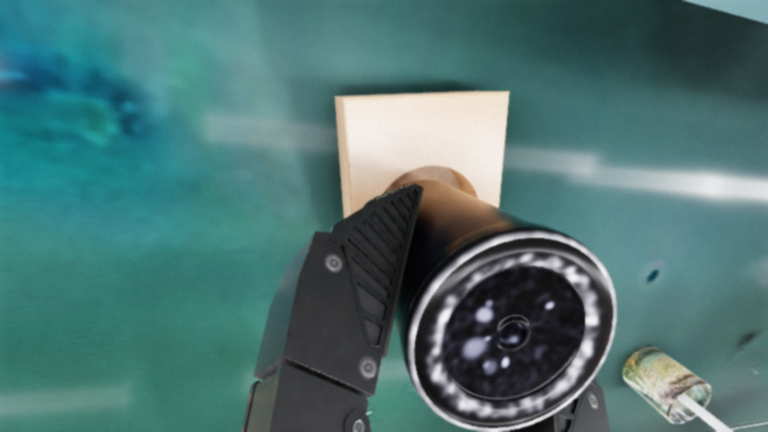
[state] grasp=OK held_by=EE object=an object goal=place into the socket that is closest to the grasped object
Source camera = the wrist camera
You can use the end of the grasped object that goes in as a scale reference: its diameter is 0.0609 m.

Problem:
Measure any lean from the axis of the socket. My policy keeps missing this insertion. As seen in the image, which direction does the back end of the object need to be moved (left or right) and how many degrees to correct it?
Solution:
Right, 4 degrees
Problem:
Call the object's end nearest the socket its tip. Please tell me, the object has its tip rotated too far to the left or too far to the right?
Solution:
Too far to the right.
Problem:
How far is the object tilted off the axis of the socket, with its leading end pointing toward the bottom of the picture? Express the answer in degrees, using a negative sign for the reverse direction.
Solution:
6
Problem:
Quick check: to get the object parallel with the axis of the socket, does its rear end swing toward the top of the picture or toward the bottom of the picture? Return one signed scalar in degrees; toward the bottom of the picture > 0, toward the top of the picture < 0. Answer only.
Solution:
6
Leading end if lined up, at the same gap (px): [431, 224]
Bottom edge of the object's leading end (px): [421, 286]
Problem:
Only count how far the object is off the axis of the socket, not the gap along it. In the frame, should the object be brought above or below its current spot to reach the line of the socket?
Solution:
Above
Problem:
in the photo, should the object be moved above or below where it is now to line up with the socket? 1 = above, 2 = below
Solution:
1
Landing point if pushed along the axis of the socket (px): [418, 231]
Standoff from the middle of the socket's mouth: 5 mm
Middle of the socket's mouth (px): [428, 221]
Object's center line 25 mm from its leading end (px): [435, 250]
